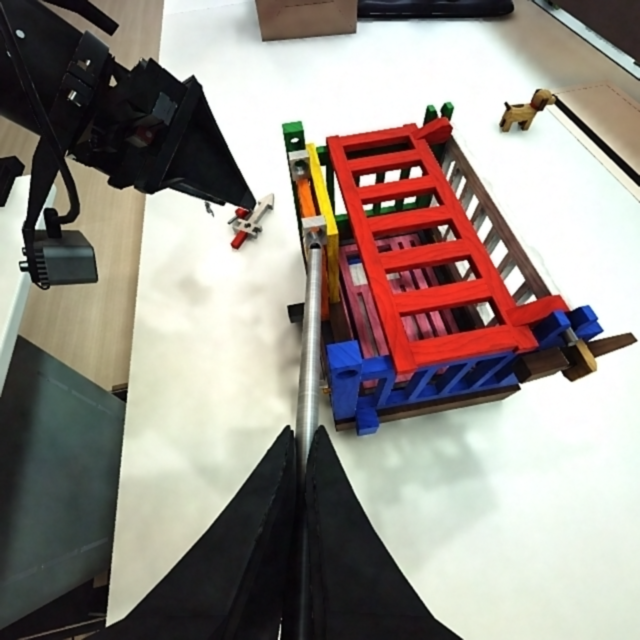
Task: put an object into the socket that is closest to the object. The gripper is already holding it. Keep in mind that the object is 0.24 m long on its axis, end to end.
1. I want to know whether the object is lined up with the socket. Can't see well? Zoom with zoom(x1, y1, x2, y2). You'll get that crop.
zoom(260, 210, 360, 310)
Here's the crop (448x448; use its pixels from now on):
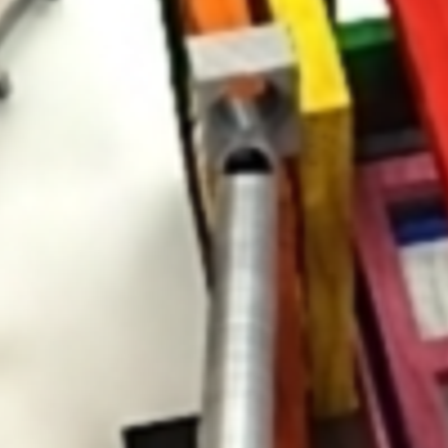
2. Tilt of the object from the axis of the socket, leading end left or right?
Right
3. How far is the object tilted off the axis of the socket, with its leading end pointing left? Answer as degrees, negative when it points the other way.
-8
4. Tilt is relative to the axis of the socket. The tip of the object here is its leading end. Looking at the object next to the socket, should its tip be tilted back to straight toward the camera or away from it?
Its tip should be tilted back toward the camera.
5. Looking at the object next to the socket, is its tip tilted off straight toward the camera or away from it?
Its tip is tilted off away from the camera.
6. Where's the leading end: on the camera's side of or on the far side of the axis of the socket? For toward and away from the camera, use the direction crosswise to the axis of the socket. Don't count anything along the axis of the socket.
Far side
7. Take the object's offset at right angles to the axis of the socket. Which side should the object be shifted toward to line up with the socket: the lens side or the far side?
the lens side
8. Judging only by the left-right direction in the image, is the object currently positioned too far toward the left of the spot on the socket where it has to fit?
Yes
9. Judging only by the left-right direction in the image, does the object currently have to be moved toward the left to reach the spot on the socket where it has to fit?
No
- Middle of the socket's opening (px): [250, 110]
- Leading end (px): [249, 143]
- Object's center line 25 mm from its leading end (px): [244, 255]
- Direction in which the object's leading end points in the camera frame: [0.02, -0.72, 0.69]
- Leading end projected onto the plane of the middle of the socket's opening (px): [246, 128]
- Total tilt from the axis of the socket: 18°
